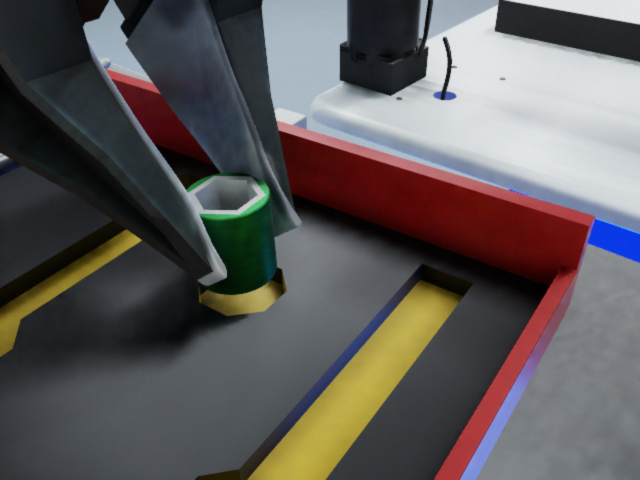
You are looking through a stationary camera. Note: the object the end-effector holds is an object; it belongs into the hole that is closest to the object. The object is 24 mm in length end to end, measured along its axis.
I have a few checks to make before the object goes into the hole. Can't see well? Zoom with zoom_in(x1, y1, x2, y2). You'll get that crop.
zoom_in(130, 160, 320, 350)
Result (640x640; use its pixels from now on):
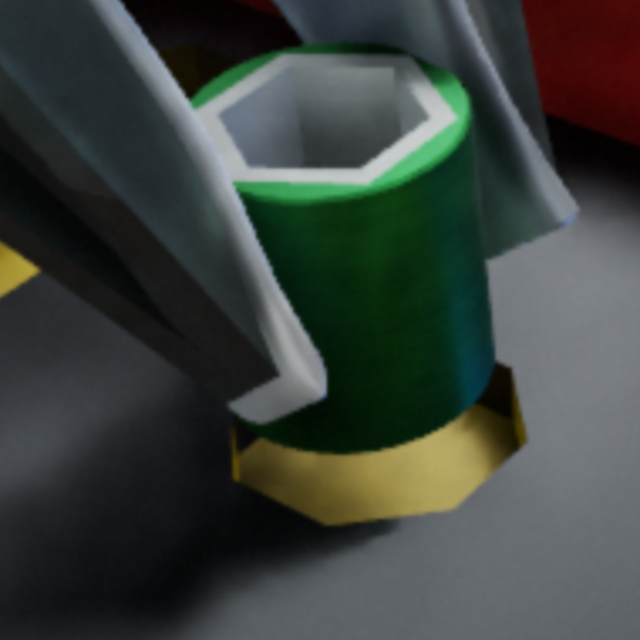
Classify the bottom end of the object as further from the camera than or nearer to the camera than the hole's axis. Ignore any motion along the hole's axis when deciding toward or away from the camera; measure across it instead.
Nearer
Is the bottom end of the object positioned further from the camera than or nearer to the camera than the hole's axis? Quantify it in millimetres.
3 mm nearer
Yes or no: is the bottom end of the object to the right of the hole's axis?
No
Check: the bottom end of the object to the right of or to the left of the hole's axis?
Left
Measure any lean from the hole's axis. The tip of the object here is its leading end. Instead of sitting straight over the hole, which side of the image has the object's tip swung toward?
Right
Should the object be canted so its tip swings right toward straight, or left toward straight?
Left
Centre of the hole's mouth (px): (377, 421)
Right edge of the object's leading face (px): (494, 348)
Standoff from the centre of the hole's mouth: 8 mm
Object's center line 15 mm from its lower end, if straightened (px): (343, 213)
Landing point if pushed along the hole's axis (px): (367, 442)
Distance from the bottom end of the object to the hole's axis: 3 mm
